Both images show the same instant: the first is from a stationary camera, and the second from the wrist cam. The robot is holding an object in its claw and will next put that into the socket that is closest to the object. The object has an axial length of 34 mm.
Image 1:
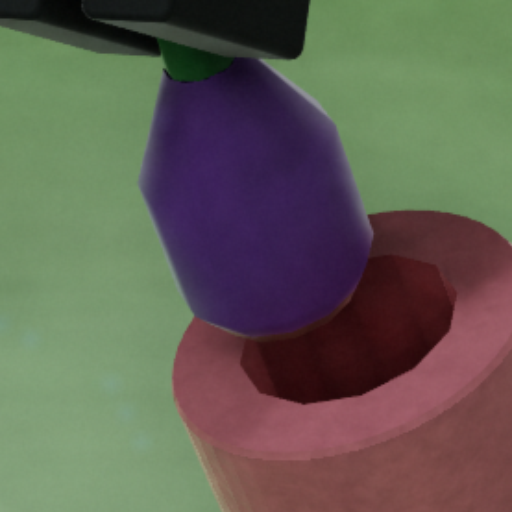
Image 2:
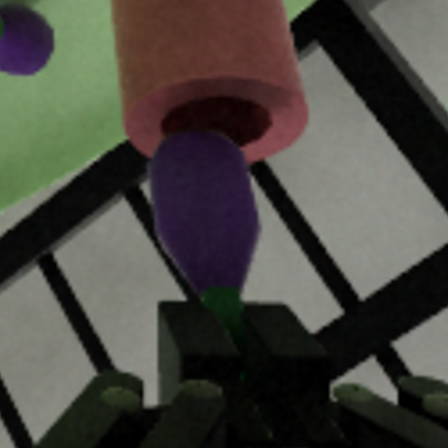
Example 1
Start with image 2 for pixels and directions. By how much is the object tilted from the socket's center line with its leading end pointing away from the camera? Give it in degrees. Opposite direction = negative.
1
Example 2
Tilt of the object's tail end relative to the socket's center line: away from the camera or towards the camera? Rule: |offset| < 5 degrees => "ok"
ok
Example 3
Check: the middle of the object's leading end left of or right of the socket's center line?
left
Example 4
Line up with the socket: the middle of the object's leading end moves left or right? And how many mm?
4.0 mm right
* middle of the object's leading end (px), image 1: (288, 298)
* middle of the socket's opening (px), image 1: (348, 328)
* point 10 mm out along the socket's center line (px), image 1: (307, 228)
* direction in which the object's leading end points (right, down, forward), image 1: [0.24, 0.77, 0.59]
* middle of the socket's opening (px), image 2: (215, 124)
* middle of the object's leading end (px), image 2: (192, 144)
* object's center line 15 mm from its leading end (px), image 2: (210, 238)
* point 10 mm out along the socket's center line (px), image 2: (225, 185)
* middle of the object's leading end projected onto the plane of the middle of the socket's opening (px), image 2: (189, 125)
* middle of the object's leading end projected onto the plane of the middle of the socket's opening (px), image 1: (301, 329)
